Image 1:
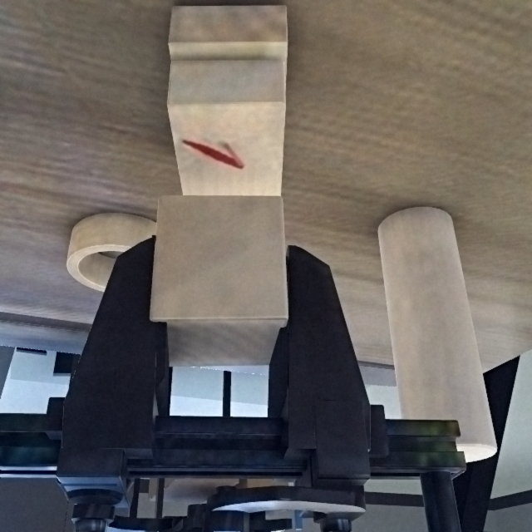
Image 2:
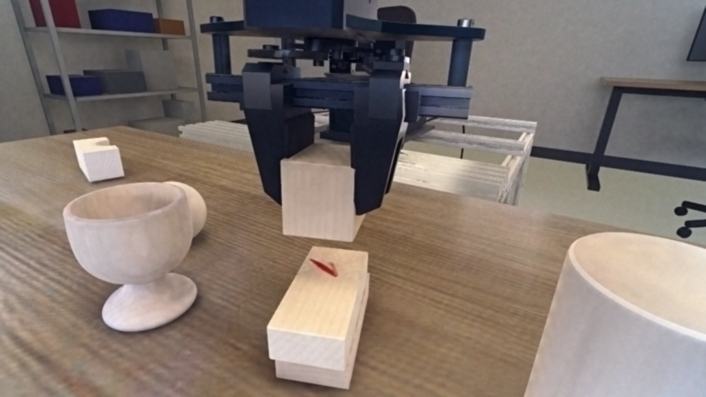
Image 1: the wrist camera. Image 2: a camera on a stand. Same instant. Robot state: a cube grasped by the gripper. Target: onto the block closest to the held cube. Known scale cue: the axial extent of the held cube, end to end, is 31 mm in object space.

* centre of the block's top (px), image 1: (231, 180)
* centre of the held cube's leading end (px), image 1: (220, 228)
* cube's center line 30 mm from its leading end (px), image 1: (216, 341)
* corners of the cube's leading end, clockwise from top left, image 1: (156, 191), (283, 194), (273, 260), (167, 257)
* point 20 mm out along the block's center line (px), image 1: (229, 240)
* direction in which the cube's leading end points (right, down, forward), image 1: [-0.01, -0.87, 0.49]
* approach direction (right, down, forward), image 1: [-0.01, -0.87, 0.49]
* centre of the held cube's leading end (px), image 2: (327, 223)
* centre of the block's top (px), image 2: (325, 282)
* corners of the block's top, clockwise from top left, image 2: (312, 244), (369, 251), (345, 339), (265, 326)
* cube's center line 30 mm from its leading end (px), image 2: (327, 155)
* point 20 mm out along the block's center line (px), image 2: (325, 241)
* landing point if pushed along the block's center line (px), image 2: (327, 268)
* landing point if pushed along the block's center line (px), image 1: (222, 156)

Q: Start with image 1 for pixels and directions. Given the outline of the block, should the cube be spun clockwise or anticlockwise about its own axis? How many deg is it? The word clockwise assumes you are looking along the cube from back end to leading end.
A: anticlockwise, 3 deg

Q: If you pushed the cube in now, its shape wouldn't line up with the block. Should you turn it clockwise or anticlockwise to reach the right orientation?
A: Turn it anticlockwise.

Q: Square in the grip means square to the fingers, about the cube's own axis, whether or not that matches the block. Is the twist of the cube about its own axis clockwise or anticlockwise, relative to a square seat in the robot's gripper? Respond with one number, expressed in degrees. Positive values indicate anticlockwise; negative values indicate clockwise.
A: +3

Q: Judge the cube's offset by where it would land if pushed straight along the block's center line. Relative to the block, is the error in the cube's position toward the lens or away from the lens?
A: Toward the lens

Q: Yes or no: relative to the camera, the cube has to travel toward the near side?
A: No

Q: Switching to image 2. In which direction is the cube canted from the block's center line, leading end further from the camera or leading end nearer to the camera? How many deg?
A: 0 deg
